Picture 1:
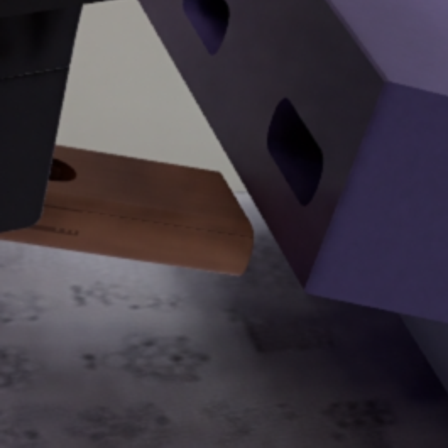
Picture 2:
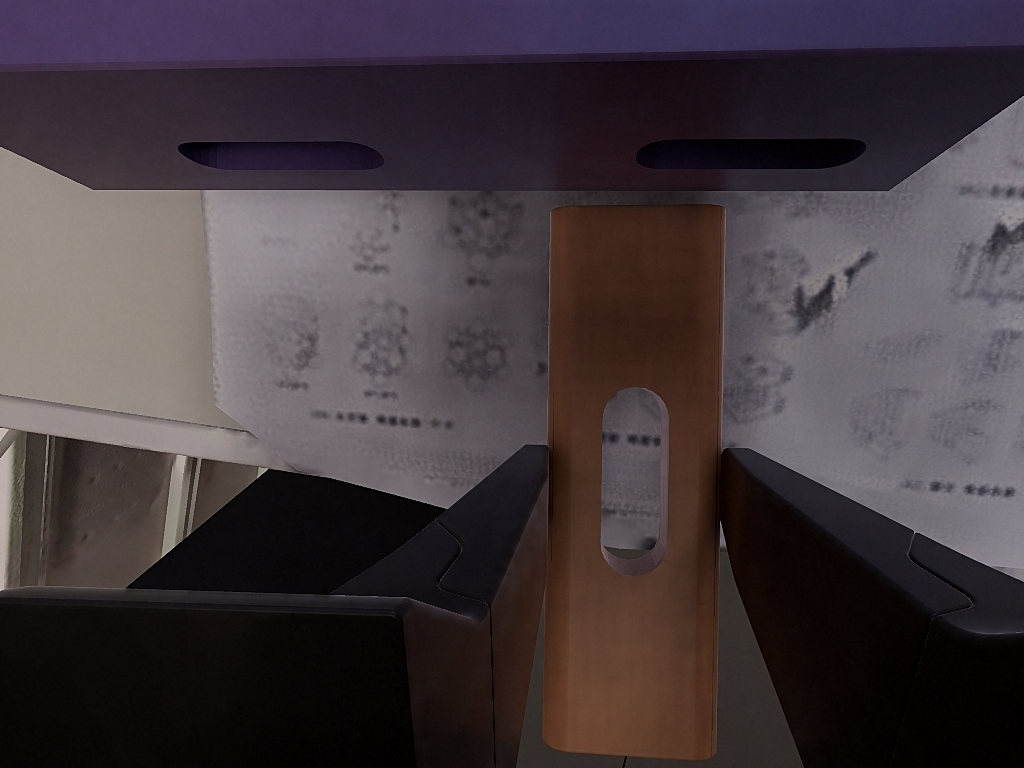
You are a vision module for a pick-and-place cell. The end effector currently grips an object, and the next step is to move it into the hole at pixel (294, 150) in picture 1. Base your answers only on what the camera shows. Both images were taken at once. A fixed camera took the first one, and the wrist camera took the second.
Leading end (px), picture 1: [228, 222]
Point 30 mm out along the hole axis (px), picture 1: [128, 112]
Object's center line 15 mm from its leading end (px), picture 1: [147, 210]
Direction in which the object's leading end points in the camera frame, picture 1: [0.89, 0.16, 0.44]
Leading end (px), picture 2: [636, 212]
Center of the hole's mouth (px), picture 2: [746, 154]
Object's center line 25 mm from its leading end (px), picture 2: [633, 361]
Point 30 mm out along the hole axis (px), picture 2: [742, 377]
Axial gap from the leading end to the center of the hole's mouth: 1.5 mm
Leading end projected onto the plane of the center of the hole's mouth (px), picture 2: [636, 203]
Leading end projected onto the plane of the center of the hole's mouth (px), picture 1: [236, 224]
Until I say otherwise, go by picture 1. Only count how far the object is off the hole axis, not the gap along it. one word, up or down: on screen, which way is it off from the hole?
down
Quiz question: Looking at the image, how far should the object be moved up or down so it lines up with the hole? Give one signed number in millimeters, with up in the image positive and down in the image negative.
+14.6 mm
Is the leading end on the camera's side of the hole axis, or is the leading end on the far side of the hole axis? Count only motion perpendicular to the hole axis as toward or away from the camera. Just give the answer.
Far side
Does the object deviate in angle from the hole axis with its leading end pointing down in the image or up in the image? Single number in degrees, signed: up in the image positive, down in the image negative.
3
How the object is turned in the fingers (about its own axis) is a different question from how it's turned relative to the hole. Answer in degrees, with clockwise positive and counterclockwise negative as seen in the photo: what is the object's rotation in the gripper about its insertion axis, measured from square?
-2°
